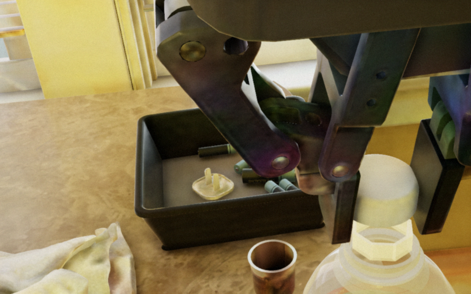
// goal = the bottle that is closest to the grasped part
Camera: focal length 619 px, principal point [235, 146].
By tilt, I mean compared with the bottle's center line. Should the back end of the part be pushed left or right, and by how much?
Left, 4°
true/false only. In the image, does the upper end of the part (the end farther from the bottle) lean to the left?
false
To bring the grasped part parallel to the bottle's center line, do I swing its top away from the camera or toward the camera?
away
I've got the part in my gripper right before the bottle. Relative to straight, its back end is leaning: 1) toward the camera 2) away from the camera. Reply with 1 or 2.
1
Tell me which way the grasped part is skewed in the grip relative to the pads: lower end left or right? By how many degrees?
left, 1°
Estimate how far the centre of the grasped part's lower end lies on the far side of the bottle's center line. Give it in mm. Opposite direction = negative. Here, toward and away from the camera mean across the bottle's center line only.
-1.4
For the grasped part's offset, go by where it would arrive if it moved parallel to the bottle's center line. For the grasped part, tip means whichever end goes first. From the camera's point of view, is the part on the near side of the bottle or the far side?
The near side.
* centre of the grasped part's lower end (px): [376, 199]
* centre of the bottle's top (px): [382, 226]
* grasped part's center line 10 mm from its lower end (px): [379, 178]
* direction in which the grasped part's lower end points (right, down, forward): [0.04, 0.79, 0.61]
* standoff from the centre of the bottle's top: 13.0 mm
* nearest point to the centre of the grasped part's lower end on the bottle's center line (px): [383, 197]
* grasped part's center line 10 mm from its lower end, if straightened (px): [377, 176]
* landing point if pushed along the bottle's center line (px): [375, 228]
